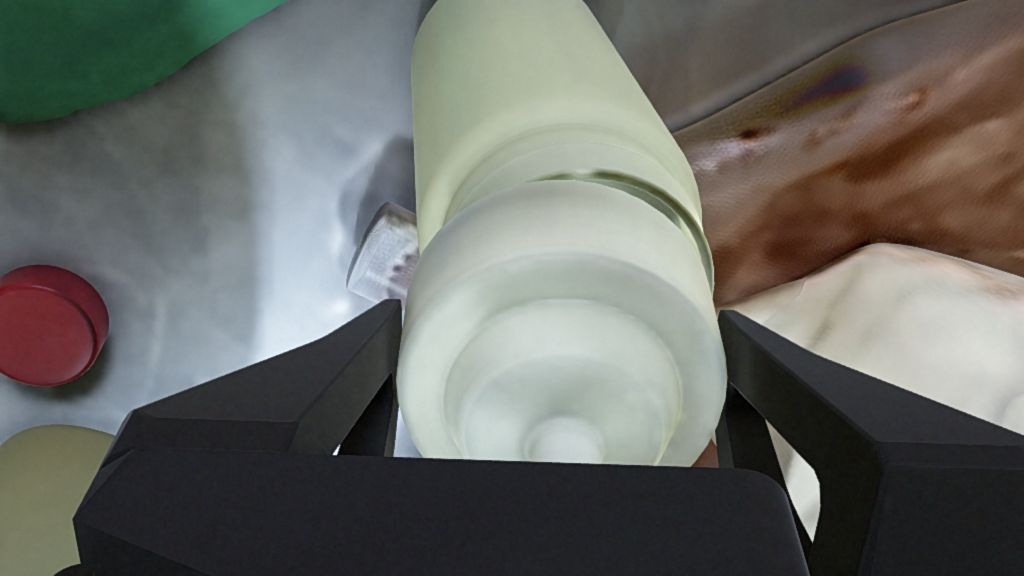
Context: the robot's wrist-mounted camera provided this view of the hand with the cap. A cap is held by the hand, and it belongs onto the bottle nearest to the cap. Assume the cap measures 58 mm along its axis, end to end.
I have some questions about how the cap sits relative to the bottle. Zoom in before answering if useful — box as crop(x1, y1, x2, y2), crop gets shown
crop(230, 0, 790, 560)
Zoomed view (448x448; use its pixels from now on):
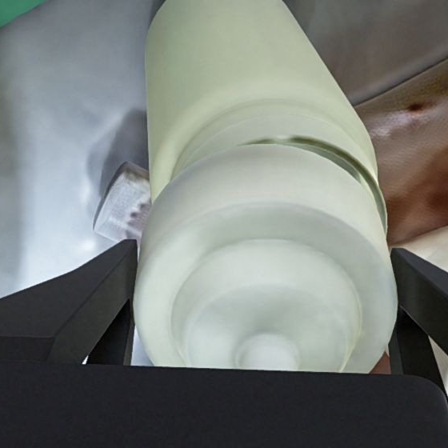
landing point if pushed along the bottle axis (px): (259, 243)
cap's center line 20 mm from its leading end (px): (264, 306)
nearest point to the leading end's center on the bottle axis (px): (284, 248)
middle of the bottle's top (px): (280, 237)
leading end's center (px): (262, 254)
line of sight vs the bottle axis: 29°
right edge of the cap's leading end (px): (383, 226)
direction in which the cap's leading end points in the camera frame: [0.01, -0.51, 0.86]
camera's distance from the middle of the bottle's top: 20.2 cm
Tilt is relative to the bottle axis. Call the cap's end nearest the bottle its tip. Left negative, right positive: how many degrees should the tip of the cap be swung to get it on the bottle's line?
-7°
